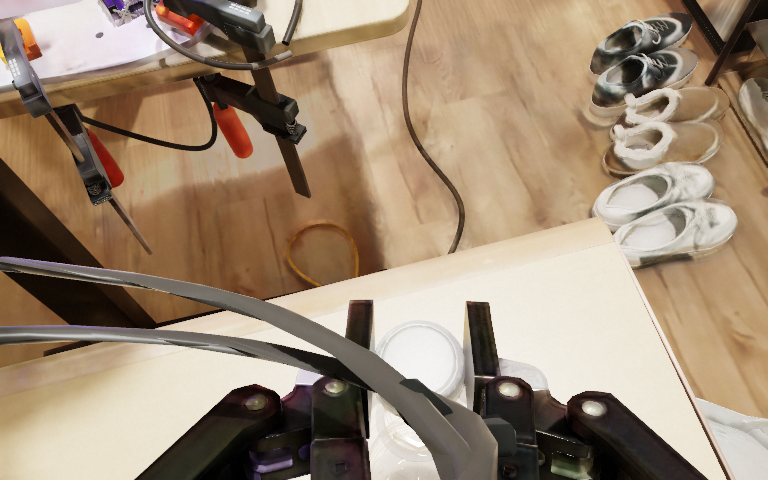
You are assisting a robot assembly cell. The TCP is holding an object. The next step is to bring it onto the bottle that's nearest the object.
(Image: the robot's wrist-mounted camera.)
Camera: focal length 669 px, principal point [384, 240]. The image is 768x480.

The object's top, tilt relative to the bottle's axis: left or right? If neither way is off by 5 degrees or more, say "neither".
neither
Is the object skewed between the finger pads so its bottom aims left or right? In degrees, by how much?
0 degrees
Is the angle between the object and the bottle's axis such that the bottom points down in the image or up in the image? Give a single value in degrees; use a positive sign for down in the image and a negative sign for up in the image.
-1
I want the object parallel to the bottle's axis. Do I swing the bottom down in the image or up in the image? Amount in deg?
Down, 1 degree
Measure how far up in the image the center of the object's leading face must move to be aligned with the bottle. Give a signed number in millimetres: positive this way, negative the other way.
-4.0
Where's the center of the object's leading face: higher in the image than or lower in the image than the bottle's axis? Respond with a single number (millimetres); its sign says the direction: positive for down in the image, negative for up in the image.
-4.0
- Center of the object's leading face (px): [418, 371]
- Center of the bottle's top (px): [419, 409]
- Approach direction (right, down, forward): [0.05, 0.47, 0.88]
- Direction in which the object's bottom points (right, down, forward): [0.03, 0.45, 0.89]
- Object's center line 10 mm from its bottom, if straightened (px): [417, 361]
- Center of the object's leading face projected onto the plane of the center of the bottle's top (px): [418, 397]
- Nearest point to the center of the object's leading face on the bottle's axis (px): [419, 384]
